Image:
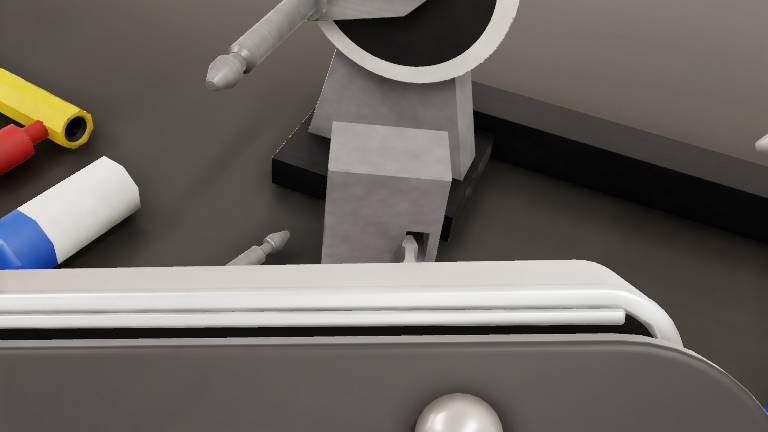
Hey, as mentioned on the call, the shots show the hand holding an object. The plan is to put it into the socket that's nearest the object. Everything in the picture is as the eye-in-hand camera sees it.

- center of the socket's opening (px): (415, 246)
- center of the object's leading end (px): (408, 242)
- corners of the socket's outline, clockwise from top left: (406, 231), (430, 232), (424, 261), (401, 259)
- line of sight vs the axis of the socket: 44°
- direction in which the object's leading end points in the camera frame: [0.02, -0.65, 0.76]
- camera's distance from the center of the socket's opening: 24.8 cm
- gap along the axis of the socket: 0.6 mm
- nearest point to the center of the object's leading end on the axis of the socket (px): (415, 247)
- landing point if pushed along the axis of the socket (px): (408, 241)
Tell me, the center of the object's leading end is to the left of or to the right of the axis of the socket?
left
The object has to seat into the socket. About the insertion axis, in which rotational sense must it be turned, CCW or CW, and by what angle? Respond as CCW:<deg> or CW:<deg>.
CW:4
